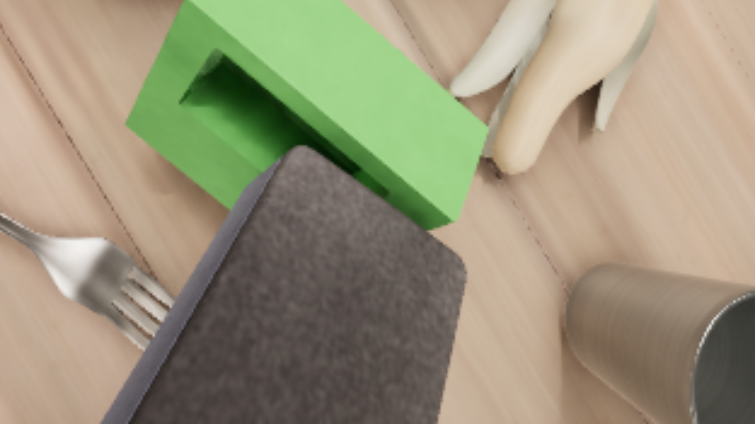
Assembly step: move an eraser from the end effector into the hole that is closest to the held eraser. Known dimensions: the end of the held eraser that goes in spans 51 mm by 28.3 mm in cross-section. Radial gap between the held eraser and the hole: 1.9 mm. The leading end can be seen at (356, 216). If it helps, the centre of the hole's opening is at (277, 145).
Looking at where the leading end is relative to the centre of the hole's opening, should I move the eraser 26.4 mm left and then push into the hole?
No. Swing the eraser's tail end 4 degrees left, pivoting on its leading end. Then make that move, and slide it straight in.
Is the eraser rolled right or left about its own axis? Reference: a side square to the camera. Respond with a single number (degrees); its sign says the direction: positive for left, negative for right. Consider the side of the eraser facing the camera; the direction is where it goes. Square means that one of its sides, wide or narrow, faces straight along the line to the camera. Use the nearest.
-23
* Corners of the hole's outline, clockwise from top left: (214, 45), (392, 193), (327, 225), (178, 103)
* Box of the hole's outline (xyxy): [178, 45, 392, 225]
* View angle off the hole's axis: 58 degrees
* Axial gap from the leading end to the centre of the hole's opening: 4.9 mm
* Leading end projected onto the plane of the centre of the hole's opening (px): (364, 200)
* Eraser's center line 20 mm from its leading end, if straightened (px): (320, 287)
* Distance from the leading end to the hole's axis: 26.4 mm
